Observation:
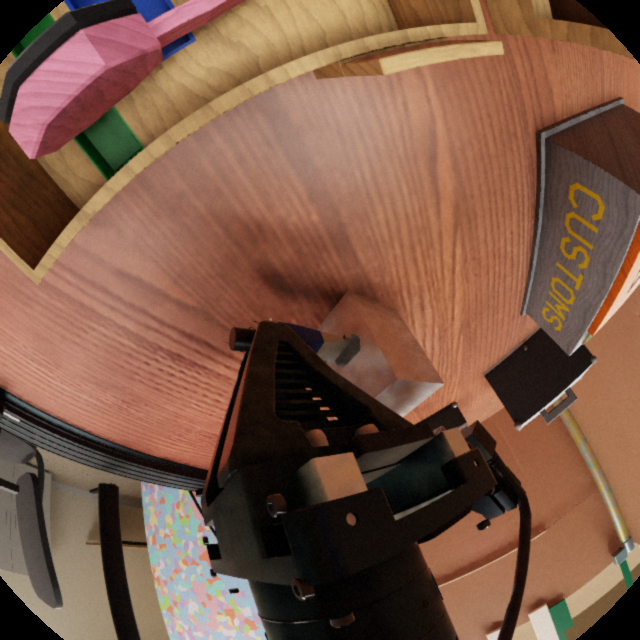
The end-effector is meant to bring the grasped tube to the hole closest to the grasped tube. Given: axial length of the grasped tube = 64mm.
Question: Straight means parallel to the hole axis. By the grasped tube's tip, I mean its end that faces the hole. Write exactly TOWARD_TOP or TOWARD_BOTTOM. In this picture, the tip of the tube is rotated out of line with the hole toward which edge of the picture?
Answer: TOWARD_TOP
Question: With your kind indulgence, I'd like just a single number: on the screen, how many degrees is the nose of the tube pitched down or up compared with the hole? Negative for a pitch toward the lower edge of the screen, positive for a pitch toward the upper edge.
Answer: +5°
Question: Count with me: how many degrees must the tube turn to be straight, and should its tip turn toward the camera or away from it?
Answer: 3 degrees, away from the camera.
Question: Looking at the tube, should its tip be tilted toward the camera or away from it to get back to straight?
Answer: away
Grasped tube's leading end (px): (342, 349)
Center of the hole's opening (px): (347, 351)
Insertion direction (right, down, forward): [0.78, 0.21, 0.58]
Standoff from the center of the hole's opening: 4.3 mm
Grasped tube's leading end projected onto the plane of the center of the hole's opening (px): (347, 350)
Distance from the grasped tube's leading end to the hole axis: 0.4 mm
